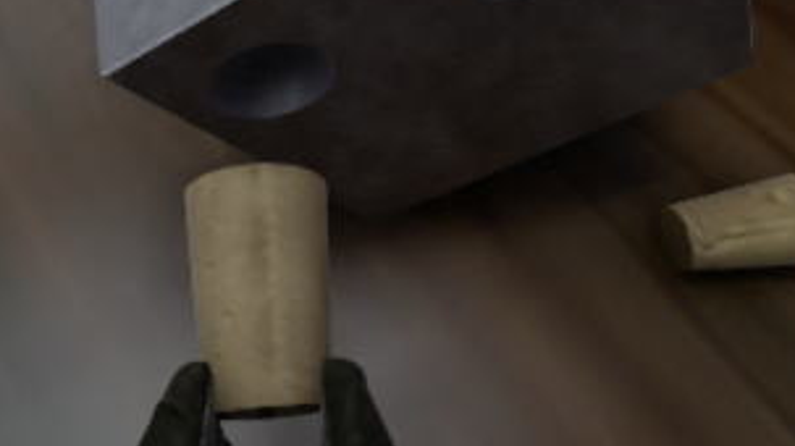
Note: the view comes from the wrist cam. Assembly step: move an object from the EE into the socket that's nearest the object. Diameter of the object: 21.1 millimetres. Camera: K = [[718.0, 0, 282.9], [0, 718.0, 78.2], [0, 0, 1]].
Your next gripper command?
Swing the object's rear end 7.1° to the right and 3.3° toward the viewer, pivoting on its leading end. Shift the object 5.8 mm to the right and 2.0 mm away from the viewer. Then push it straight in.
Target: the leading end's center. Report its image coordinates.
(255,190)
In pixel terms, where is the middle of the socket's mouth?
(270,83)
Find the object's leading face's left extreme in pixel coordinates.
(185,197)
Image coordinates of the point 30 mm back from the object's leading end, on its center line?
(269,410)
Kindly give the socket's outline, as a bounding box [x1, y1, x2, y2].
[205, 43, 335, 119]
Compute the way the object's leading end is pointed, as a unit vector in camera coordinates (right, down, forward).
[-0.08, -0.86, 0.50]
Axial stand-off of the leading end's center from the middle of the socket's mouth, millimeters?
19.4 mm
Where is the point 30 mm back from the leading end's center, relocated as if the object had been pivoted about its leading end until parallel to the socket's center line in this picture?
(297,404)
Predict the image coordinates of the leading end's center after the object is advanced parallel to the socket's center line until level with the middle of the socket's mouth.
(235,84)
